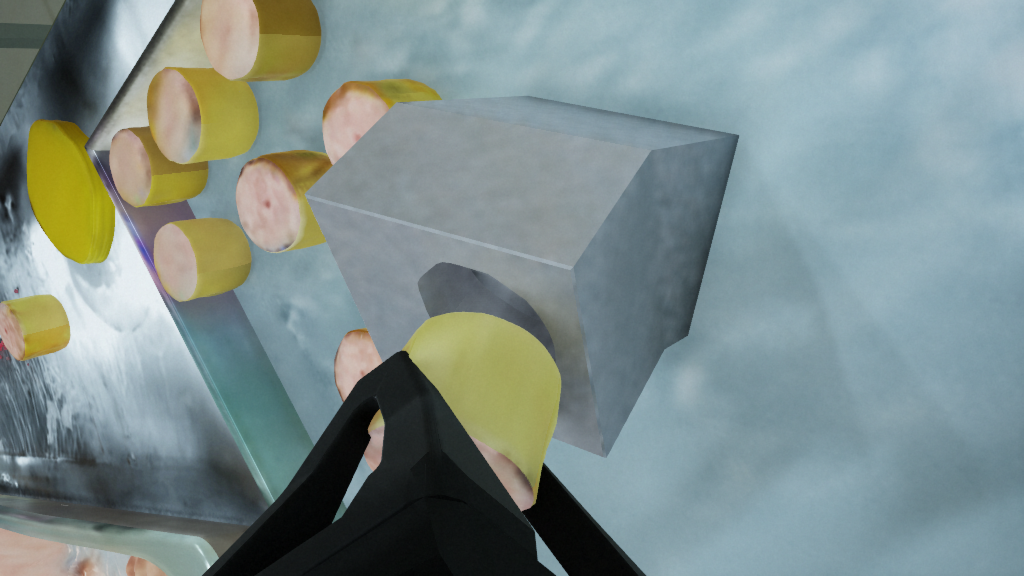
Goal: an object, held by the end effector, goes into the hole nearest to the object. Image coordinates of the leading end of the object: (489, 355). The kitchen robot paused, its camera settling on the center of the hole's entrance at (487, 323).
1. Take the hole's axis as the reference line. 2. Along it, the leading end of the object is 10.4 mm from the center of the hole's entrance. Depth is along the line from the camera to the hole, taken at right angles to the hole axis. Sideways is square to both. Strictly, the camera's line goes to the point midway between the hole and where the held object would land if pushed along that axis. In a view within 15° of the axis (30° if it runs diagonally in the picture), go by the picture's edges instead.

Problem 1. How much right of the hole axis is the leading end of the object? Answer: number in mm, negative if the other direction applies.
4.8
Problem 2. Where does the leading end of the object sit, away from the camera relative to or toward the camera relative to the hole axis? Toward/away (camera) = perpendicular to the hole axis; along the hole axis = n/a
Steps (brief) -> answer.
Leading end at (489, 355), hole at (487, 323)
Gap along the axis ≈ 10.4 mm
Pushed straight in, it lands at (511, 324)
Its miss has a component of 13.5 px toward the camera
Scale that way ≈ 2.07 px/mm
Offset = 13.5 / 2.07 = 6.5 mm
Final answer: Toward
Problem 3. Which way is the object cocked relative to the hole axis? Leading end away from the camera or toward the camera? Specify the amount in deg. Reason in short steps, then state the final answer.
Leading end at (489, 355)
10 mm back along its center line: (476, 390)
If it were straight, that would be at (466, 388)
The difference has a component of 2.8 px toward the camera
At about 1.92 px/mm, that's 2.8 / 1.92 = 1.5 mm
Its rear end leans asin(1.5 / 10) = 9° that way, so its leading end points away from the camera
Final answer: Away, 9°
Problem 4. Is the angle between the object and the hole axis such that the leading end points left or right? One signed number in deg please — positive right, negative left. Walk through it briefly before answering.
Leading end at (489, 355)
10 mm back along its center line: (476, 390)
If it were straight, that would be at (466, 388)
The difference has a component of 9.5 px right
At about 4.45 px/mm, that's 9.5 / 4.45 = 2.1 mm
Its rear end leans asin(2.1 / 10) = 12° that way, so its leading end points left
Final answer: -12
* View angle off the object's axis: 55°
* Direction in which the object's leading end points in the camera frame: [0.26, -0.72, 0.65]
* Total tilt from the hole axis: 15°
